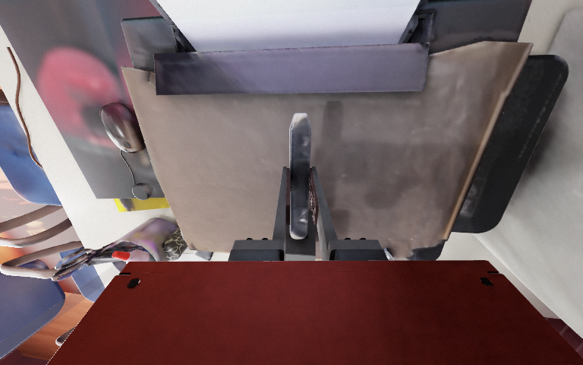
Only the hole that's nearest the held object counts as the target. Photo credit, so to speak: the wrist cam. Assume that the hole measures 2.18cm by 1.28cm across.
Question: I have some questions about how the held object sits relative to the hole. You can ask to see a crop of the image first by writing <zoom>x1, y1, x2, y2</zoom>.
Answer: <zoom>250, 170, 350, 270</zoom>
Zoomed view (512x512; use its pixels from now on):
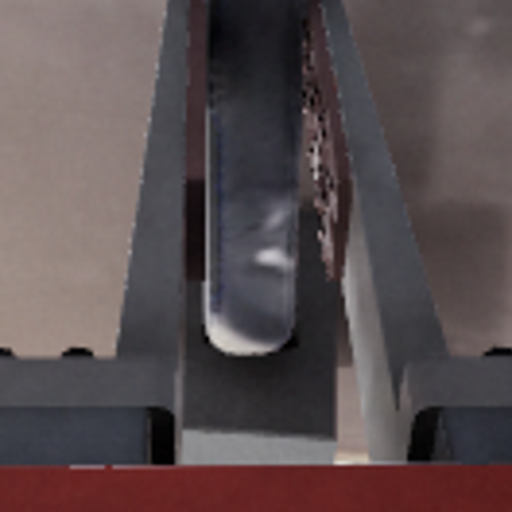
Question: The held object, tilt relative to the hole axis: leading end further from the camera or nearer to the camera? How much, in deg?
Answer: 0°
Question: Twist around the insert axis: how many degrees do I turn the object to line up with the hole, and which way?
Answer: 8°, clockwise
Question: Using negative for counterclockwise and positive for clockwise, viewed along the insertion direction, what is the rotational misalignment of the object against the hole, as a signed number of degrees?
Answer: -8°
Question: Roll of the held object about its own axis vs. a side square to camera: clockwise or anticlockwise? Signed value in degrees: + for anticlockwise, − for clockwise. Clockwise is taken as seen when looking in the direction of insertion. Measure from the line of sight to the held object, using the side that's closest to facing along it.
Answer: 4
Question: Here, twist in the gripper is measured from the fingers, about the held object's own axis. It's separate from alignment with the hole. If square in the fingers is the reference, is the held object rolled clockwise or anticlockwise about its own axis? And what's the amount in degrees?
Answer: anticlockwise, 1°
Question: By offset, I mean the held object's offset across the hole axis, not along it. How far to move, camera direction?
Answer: 8 mm away from the camera.
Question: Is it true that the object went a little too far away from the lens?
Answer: No
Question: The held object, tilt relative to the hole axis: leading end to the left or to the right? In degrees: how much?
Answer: left, 1°
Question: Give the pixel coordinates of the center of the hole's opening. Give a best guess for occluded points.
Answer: [250, 327]
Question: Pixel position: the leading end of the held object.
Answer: [248, 343]
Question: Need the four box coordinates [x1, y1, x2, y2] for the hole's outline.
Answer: [198, 307, 301, 349]
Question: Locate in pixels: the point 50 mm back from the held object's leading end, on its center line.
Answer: [252, 126]
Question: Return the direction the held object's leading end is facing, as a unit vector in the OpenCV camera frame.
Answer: [0.00, 0.91, 0.41]
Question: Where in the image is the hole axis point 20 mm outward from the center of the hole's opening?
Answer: [250, 248]
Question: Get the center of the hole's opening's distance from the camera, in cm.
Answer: 23.4 cm
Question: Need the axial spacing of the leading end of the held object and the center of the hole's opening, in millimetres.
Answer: 3 mm
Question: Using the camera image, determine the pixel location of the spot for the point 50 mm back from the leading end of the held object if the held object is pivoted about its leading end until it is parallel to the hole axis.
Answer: [248, 126]
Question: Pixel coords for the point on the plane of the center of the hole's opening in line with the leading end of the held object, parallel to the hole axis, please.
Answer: [248, 354]
